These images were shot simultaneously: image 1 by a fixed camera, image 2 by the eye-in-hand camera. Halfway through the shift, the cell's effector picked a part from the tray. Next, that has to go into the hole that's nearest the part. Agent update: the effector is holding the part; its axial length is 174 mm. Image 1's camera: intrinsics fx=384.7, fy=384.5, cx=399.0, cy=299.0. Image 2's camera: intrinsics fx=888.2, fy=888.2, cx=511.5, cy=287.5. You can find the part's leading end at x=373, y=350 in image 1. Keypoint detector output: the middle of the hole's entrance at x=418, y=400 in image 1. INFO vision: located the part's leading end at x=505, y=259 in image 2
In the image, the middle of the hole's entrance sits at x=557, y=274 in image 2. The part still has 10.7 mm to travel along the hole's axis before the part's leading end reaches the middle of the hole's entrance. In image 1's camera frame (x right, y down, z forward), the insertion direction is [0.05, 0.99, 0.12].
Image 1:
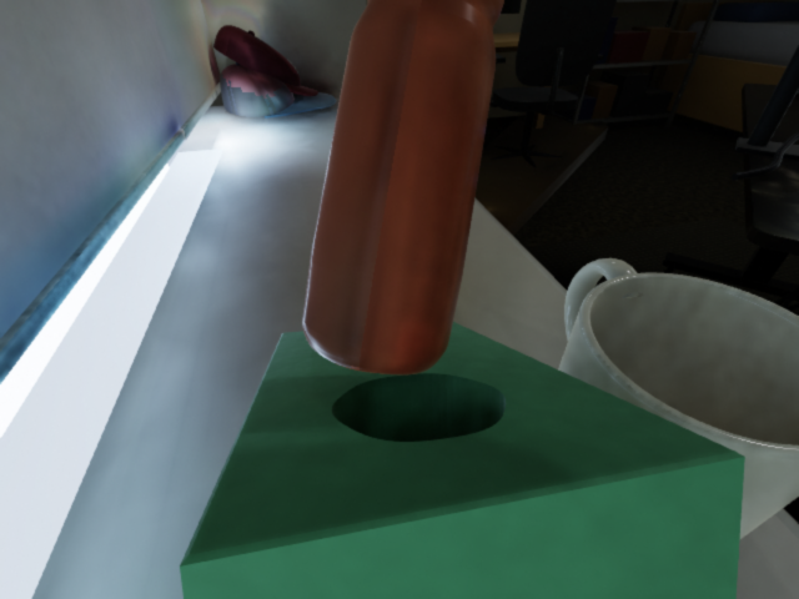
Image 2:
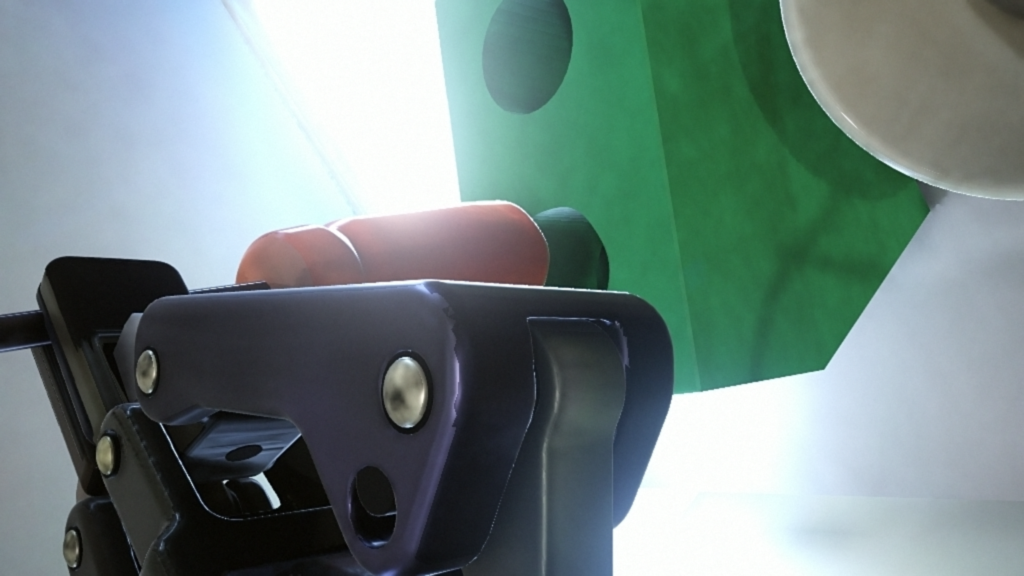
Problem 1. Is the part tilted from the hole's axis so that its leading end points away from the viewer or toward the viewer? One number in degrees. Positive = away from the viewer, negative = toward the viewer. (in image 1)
+5
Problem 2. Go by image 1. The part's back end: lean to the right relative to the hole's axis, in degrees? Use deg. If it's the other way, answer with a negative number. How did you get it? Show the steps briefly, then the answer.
Leading end at x=373, y=350
50 mm back along its center line: x=412, y=120
If it were straight, that would be at x=361, y=122
The difference has a component of 51.1 px to the right
At about 4.77 px/mm, that's 51.1 / 4.77 = 10.7 mm
Its back end leans asin(10.7 / 50) = 12° that way, so its leading end points to the left
Answer: +12
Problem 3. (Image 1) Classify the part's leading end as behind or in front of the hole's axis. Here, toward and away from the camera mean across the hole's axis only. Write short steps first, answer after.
Image 1: leading end at x=373, y=350, hole at x=418, y=400
Image 2: leading end at x=505, y=259, hole at x=557, y=274
Let g be the gap along the axis, d the offset away from image 1's camera, and s the offset to the right in image 1
s ≈ -9.6 mm
In image 1 it looks 11.4 mm out along the axis: 0.93 g + 0.37 d + 0.02 s = 11.4
In image 2 it looks -4.6 mm across the axis (down is positive): -1.0 d + 0.02 s = -4.6
Solving: g = 10.7 mm, d = 4.4 mm
Answer: behind
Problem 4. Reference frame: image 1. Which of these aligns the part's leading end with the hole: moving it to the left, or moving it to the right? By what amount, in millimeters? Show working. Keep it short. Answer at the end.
Leading end at x=373, y=350, hole at x=418, y=400
Gap along the axis ≈ 10.7 mm
Pushed straight in, it lands at x=376, y=395
Its miss has a component of 42.4 px to the left
Scale that way ≈ 4.4 px/mm
Offset = 42.4 / 4.4 = 9.6 mm
Answer: right, 9.6 mm
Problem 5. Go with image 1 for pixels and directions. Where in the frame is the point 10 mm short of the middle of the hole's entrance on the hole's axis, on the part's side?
x=417, y=356
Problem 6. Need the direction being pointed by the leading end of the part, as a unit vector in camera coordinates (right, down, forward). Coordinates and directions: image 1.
[-0.17, 0.97, 0.19]
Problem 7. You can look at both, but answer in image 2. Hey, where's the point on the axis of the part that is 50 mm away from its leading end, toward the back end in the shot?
x=385, y=277
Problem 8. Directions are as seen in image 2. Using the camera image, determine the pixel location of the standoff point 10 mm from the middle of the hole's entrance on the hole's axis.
x=531, y=275
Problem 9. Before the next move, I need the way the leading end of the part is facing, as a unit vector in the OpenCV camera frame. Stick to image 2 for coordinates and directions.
[0.55, -0.11, 0.82]
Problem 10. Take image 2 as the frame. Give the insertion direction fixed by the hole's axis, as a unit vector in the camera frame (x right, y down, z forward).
[0.72, -0.02, 0.69]
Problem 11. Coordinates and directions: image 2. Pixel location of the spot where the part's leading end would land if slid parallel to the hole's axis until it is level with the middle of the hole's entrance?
x=532, y=259
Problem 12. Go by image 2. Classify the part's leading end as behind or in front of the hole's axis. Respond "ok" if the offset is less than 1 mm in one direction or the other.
behind
